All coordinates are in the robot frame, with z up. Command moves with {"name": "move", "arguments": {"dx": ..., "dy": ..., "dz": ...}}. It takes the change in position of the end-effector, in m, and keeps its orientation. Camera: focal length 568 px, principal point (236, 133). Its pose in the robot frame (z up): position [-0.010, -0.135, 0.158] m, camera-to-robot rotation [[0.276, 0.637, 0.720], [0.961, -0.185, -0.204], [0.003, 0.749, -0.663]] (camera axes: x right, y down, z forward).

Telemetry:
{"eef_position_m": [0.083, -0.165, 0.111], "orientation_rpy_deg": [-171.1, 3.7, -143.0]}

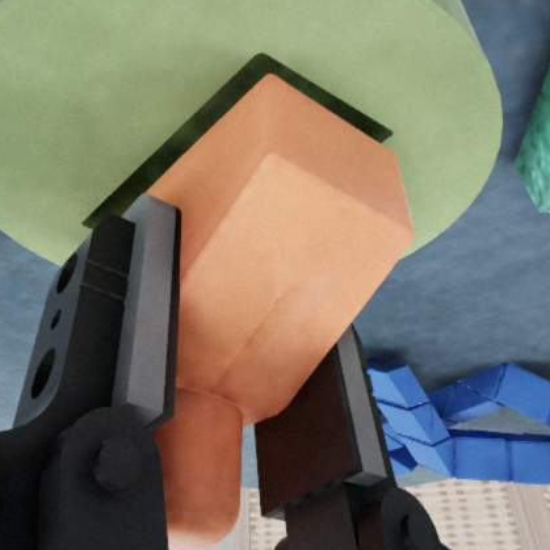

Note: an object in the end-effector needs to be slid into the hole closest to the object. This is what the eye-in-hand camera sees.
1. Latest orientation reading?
[-171.1, 3.7, -143.0]

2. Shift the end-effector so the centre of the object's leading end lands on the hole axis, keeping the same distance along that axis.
{"name": "move", "arguments": {"dx": -0.001, "dy": -0.001, "dz": 0.000}}
